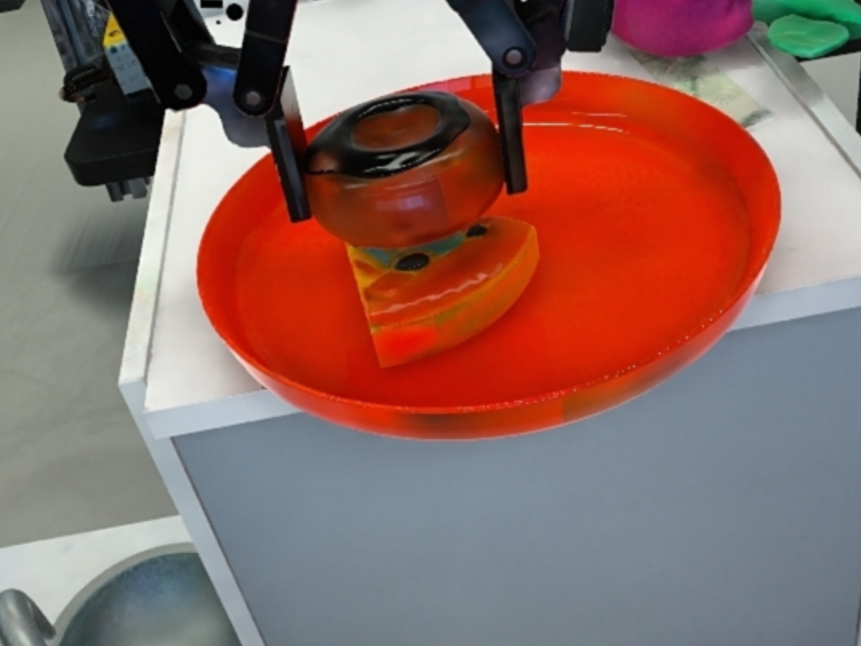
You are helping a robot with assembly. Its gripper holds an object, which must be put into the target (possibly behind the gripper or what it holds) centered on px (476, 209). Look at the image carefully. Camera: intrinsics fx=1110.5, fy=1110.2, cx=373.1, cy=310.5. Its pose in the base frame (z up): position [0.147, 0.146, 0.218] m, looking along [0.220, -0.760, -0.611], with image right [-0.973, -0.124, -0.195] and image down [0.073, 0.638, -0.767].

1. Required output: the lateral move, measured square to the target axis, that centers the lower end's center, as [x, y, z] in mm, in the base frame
[-17.7, -11.0, 0.0]
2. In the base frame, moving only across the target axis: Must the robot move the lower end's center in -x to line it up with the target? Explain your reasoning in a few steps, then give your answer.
Move right ≈ 19.4 mm, along [-0.98, -0.18, 0.00]
Move away from the camera ≈ 7.6 mm, along [0.18, -0.98, 0.00]
x: 19.4 × -0.98 + 7.6 × 0.18 = -17.6 mm
So: yes
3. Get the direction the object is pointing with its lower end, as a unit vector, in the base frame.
[0.00, 0.03, -1.00]
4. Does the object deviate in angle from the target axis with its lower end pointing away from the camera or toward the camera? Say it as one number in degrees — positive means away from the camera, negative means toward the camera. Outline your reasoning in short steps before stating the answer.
Lower end at [411, 201]
20 mm back along its center line: [400, 144]
If it were straight, that would be at [399, 145]
The difference has a component of 1.1 px away from the camera
At about 1.69 px/mm, that's 1.1 / 1.69 = 0.7 mm
Its upper end leans asin(0.7 / 20) = 2° that way, so its lower end points toward the camera
So: -2
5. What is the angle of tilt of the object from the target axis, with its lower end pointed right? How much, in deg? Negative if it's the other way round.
-1
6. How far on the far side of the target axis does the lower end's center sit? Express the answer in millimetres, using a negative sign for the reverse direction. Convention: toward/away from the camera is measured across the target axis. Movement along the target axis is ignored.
-7.6
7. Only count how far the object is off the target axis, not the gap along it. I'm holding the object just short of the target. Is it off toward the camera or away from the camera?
It's off toward the camera.
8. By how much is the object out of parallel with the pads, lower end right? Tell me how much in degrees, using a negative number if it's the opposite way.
0
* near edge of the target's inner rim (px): [520, 400]
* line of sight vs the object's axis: 59°
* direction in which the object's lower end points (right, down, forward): [0.19, 0.79, 0.59]
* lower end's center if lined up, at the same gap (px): [470, 176]
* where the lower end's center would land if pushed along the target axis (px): [418, 234]
